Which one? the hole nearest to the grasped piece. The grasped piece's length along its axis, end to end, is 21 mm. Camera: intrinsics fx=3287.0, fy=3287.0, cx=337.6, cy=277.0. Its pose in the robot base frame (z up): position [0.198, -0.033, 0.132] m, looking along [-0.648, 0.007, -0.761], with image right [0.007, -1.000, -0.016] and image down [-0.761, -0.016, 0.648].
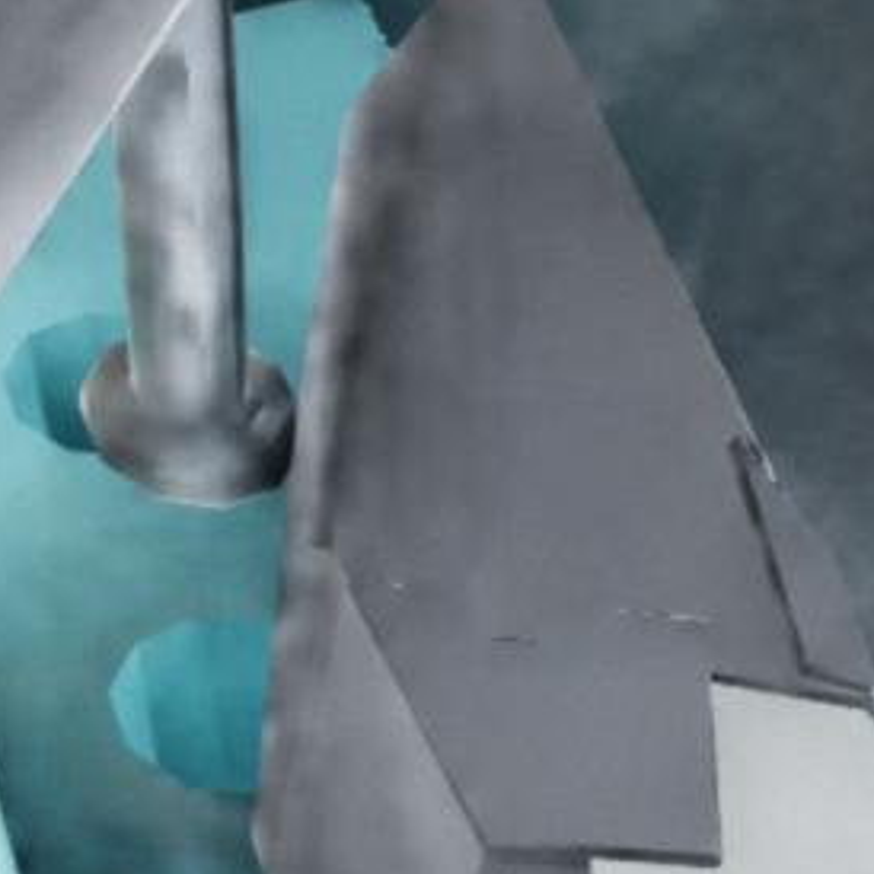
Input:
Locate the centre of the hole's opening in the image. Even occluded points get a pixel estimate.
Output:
[232, 703]
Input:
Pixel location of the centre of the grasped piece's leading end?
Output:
[193, 434]
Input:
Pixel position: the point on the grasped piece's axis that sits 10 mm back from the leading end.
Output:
[179, 211]
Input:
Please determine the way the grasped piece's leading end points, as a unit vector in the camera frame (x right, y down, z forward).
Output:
[0.01, 0.75, 0.66]
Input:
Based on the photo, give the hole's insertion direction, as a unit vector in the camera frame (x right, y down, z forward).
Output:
[0.08, 0.76, 0.65]
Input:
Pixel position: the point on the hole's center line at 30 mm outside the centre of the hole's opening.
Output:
[134, 48]
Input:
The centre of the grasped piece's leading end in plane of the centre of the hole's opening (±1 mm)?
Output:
No
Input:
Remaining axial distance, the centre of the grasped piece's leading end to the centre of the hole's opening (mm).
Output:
13.6 mm
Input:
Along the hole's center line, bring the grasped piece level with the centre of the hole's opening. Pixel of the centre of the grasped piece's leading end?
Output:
[233, 704]
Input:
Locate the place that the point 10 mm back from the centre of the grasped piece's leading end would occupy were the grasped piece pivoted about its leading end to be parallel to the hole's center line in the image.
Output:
[159, 208]
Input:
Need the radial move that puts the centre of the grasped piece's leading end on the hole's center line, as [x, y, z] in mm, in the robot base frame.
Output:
[0.0, 0.1, -0.1]
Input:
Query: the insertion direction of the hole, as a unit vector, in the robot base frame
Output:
[-1.00, -0.09, 0.00]
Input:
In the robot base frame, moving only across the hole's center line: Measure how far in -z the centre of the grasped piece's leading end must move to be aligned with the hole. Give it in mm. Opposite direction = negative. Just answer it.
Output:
0.1
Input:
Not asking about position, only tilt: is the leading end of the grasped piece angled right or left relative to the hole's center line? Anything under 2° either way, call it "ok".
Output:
Left
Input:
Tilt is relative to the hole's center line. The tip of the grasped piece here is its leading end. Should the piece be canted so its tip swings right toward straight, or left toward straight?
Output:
Right
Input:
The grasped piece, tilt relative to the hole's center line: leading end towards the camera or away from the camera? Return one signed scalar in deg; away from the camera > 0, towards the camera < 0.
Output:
1.5
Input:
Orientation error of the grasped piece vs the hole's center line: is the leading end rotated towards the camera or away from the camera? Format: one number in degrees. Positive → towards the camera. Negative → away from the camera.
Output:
-1.5
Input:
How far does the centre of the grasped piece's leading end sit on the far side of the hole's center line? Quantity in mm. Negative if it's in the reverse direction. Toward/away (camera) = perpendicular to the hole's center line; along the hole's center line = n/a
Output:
-0.1
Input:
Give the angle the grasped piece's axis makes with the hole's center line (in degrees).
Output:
3.9
